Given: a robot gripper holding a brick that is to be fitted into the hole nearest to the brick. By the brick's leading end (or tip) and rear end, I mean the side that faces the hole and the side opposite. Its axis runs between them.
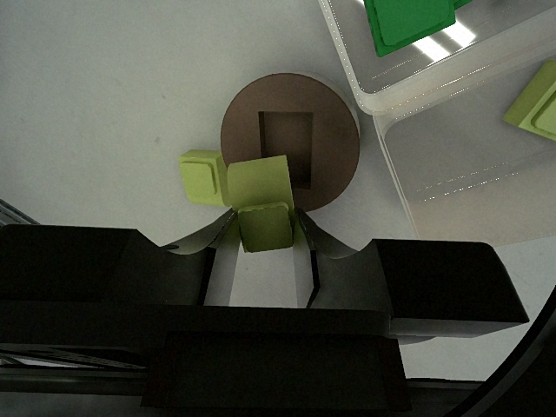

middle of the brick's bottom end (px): [265, 197]
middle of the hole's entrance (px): [285, 152]
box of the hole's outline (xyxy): [258, 111, 312, 189]
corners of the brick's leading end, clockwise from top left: [229, 163], [286, 154], [297, 228], [247, 235]
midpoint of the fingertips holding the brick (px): [267, 203]
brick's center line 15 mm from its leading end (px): [264, 209]
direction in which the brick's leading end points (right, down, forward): [0.01, -0.46, 0.89]
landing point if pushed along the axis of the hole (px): [276, 181]
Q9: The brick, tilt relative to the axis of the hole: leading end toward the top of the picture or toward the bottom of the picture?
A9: down
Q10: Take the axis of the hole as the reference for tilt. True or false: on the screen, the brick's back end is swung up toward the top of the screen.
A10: True
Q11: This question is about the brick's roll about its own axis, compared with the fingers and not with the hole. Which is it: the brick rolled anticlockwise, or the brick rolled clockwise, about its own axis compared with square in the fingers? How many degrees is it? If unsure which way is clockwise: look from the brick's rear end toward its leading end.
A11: 12° anticlockwise
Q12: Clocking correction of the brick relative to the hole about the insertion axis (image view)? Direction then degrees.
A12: CW 8 deg
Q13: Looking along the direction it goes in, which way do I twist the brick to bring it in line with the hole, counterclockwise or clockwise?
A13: Twist it 8° clockwise.
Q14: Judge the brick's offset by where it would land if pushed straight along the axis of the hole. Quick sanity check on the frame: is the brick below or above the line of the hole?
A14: Below
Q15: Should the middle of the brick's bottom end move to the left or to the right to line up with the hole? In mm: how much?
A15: 6.2 mm right
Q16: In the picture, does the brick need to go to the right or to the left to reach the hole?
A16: It needs to go to the right.
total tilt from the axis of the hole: 15°
